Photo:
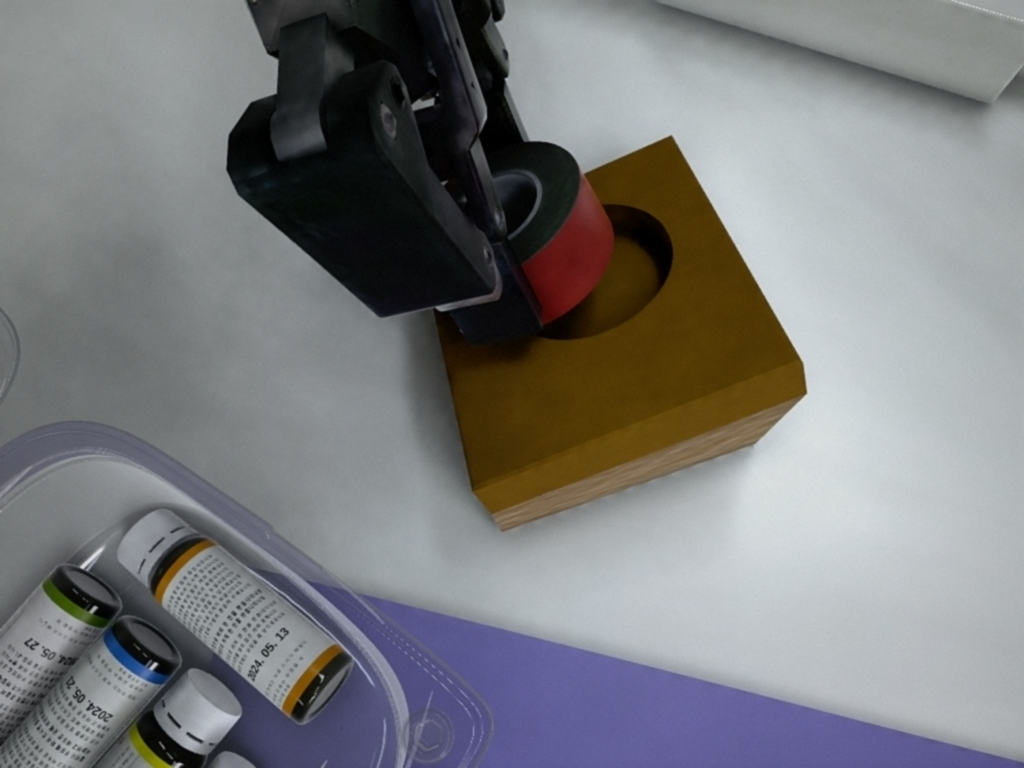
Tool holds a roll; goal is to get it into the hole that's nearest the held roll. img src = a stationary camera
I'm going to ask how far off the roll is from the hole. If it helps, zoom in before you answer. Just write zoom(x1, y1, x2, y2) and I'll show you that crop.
zoom(290, 30, 760, 500)
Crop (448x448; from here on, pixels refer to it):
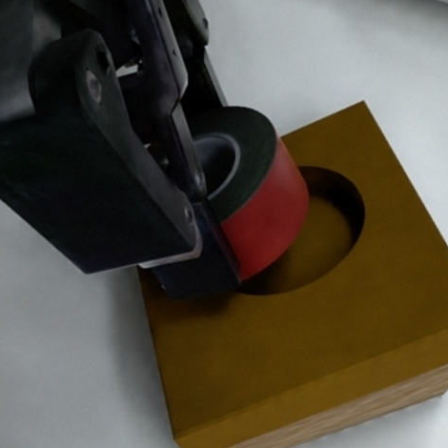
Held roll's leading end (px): (232, 222)
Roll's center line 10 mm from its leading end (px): (218, 202)
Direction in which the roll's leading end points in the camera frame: [0.45, 0.51, 0.73]
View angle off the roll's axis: 48 deg
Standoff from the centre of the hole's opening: 5.6 mm
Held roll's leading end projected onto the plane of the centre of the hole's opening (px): (237, 234)
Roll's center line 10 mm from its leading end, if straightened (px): (221, 201)
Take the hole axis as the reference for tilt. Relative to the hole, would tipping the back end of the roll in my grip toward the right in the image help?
Yes
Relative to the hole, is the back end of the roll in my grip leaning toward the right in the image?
No
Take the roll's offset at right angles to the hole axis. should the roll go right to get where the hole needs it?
yes
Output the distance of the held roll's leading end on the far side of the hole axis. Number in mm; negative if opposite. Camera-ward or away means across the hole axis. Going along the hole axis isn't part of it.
5.3
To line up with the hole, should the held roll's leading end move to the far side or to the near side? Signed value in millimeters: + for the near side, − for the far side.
5.3
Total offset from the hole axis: 14.3 mm
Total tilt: 7 deg
